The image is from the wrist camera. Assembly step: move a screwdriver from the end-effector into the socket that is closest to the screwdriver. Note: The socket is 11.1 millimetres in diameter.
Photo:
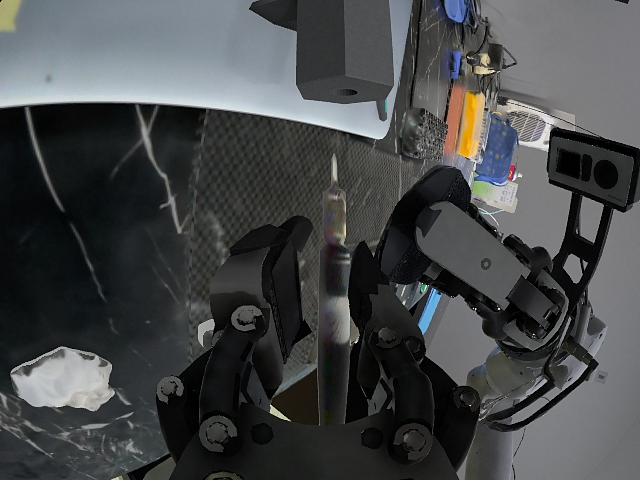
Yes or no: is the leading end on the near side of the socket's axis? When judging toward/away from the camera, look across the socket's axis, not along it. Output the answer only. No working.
no
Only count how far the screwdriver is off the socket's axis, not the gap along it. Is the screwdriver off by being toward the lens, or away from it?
Away from the lens, 4.8 mm.
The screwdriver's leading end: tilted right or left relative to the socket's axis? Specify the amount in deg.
left, 1°
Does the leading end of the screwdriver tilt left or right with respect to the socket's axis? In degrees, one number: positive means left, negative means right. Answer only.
1
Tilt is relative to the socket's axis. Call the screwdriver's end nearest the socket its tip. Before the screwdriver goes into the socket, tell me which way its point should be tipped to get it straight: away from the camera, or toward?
Toward
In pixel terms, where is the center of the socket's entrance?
(344, 92)
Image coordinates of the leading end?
(334, 152)
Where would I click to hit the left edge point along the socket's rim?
(332, 92)
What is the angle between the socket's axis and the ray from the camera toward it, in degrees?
74°
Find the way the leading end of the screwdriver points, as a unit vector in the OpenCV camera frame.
[0.00, -1.00, 0.07]
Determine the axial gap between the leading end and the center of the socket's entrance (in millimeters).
26.9 mm
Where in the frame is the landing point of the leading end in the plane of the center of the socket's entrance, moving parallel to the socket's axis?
(333, 95)
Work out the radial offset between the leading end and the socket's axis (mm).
6.8 mm
